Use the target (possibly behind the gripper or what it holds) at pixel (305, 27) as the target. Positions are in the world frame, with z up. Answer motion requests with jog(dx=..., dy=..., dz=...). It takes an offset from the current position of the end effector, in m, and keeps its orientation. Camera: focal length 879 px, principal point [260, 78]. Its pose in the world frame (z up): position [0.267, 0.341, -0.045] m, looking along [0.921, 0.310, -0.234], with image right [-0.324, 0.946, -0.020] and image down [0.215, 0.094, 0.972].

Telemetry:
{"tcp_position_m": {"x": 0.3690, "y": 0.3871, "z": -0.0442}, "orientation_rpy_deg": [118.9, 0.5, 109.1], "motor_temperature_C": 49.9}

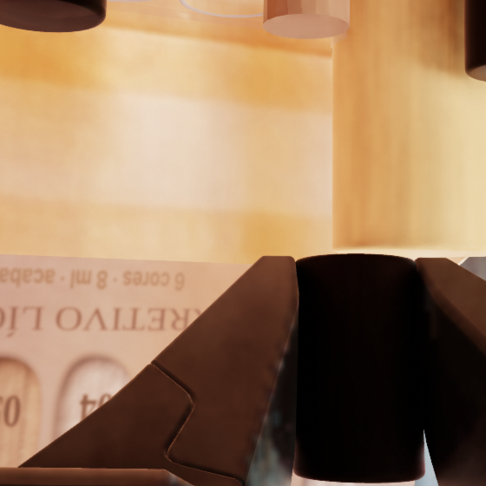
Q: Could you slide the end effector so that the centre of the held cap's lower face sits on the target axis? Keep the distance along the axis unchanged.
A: jog(dx=0.0007, dy=-0.0063, dz=0.0000)
